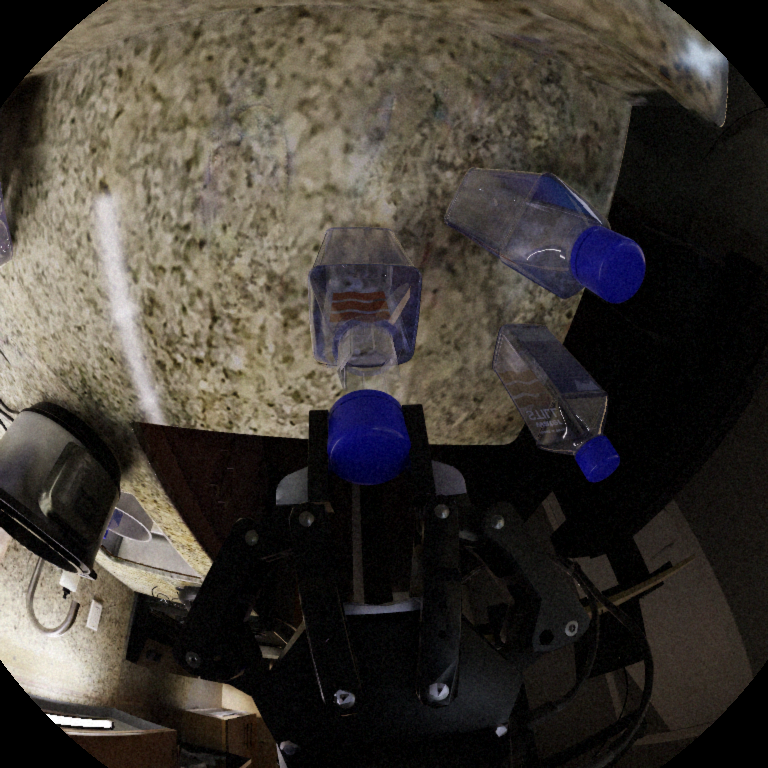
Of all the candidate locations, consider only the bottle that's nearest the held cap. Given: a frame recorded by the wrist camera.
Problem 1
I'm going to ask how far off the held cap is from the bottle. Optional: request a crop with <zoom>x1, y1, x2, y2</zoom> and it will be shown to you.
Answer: <zoom>250, 250, 470, 470</zoom>
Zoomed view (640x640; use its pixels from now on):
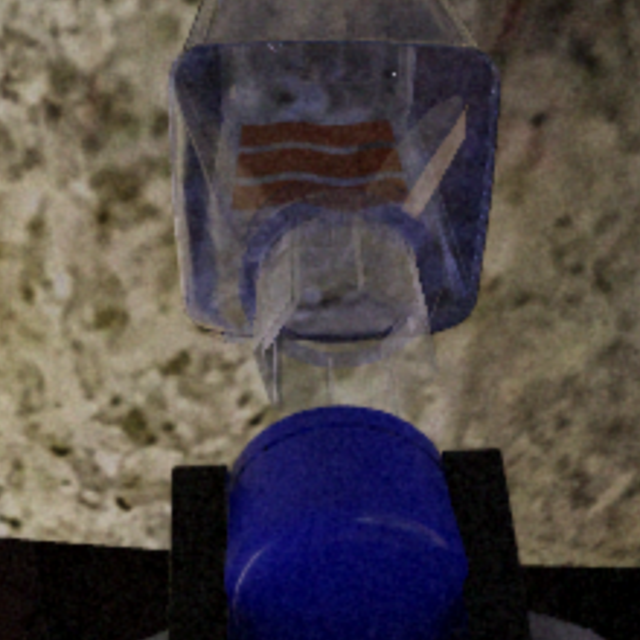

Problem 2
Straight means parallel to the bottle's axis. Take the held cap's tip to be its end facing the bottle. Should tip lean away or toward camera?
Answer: toward

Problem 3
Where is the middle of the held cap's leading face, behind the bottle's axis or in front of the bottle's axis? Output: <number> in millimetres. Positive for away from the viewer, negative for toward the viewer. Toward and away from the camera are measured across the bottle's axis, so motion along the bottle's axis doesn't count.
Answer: 16

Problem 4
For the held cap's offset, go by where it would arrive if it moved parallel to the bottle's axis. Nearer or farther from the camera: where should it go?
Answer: nearer

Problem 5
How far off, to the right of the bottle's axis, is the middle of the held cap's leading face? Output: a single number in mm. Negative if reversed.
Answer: -3

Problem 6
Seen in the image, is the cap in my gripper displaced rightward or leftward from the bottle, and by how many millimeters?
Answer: Leftward, 3 mm

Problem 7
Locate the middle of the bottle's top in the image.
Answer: [347, 363]

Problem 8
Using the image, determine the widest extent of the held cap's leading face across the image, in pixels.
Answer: 224

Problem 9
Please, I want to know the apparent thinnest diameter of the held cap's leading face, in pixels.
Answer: 174

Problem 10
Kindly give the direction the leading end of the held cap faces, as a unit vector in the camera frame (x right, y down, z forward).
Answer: [-0.10, -0.53, 0.84]

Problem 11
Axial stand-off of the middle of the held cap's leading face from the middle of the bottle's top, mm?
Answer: 10 mm

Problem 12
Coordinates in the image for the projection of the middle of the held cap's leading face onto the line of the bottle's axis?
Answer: [351, 409]

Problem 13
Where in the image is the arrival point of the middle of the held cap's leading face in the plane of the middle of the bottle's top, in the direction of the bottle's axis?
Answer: [335, 451]

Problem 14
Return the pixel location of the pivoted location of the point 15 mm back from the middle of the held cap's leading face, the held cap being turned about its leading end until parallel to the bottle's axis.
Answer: [344, 579]
